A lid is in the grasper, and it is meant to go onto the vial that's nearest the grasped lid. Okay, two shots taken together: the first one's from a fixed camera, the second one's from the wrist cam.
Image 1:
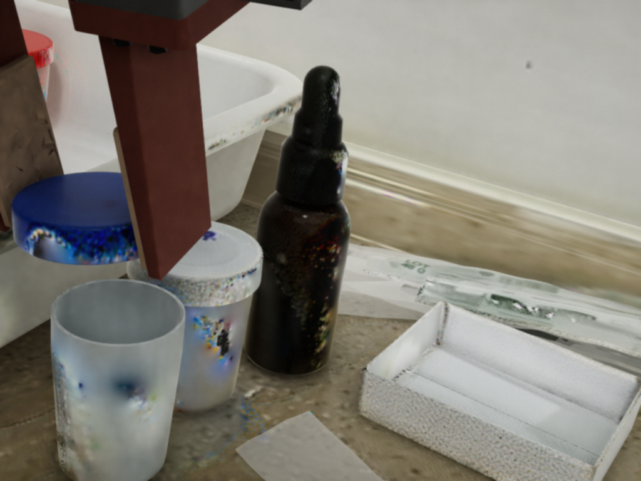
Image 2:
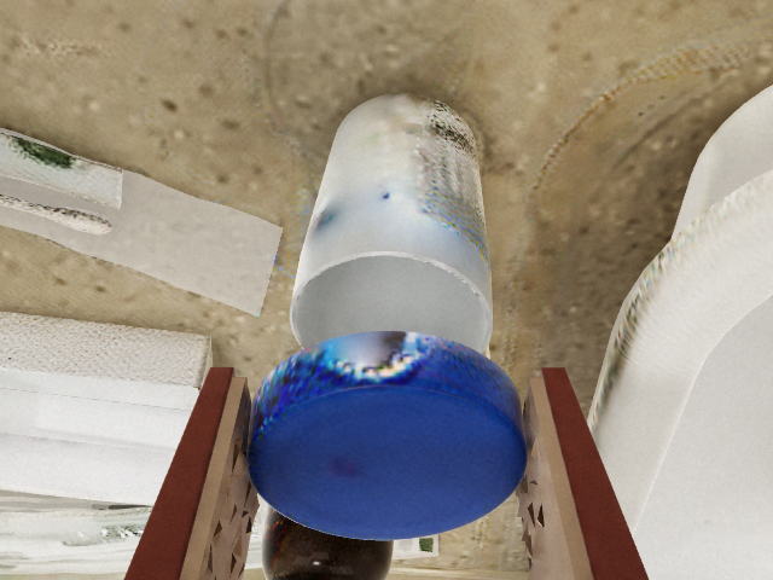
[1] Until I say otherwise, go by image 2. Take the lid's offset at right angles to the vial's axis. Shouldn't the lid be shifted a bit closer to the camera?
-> No

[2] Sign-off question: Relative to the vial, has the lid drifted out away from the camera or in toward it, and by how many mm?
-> In toward the camera, 9.8 mm

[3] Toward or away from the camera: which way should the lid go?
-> Away from the camera

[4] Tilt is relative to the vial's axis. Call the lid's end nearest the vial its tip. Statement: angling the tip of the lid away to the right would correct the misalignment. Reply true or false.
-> true

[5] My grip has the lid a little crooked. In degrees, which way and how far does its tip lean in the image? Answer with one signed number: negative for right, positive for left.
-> 5°
